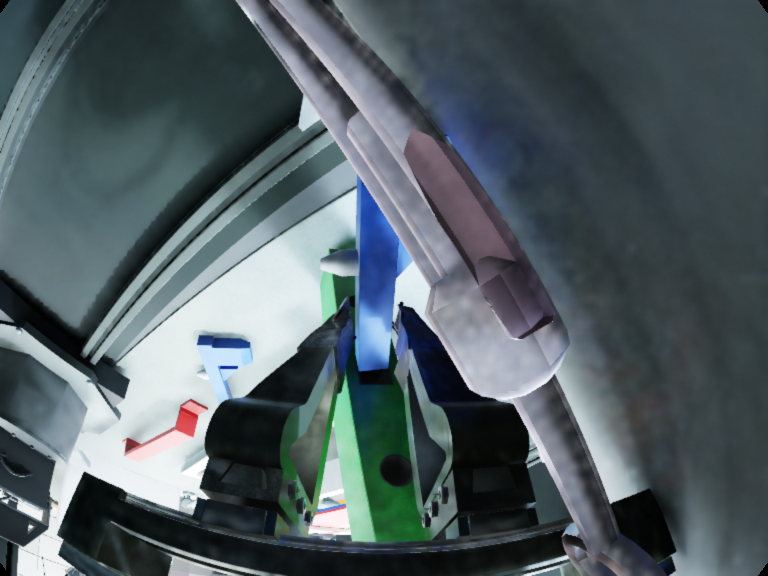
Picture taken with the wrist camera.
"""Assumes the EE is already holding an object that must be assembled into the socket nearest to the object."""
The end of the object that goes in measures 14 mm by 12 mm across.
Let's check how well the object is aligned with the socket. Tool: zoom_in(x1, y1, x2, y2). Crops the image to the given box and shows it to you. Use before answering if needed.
zoom_in(320, 280, 460, 420)
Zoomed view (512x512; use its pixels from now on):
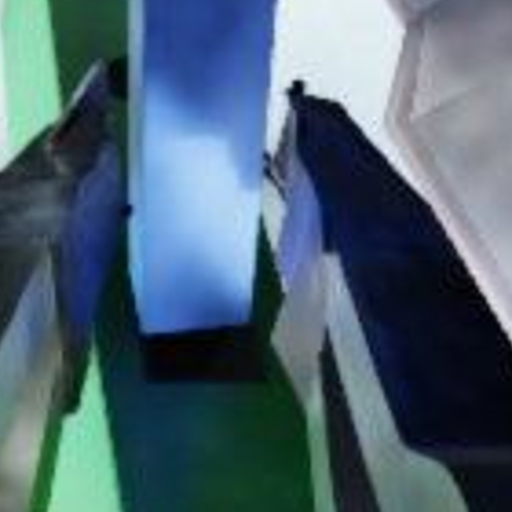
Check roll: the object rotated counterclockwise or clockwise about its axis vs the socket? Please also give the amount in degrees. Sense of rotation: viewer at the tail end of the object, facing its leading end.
Clockwise, 1.6°
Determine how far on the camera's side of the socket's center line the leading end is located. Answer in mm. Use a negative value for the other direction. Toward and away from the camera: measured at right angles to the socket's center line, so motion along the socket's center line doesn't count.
-1.5
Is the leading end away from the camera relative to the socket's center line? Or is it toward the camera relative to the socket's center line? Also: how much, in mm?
Away, 1.5 mm
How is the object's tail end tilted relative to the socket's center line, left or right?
Left
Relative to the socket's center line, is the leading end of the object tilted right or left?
Right
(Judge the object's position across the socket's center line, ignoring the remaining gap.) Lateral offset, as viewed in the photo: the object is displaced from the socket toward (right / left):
Left
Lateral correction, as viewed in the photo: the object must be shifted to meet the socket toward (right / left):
Right
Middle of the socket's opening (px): (198,337)
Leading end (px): (188,297)
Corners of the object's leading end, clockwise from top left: (129,270), (232,260), (250,324), (141,335)
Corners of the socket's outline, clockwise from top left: (135,295), (243,299), (264,380), (150,379)
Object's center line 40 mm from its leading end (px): (198,43)
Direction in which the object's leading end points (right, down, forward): [-0.05, 0.84, 0.55]
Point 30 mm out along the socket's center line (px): (271,185)
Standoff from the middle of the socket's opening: 4.8 mm
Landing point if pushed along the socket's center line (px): (178,318)
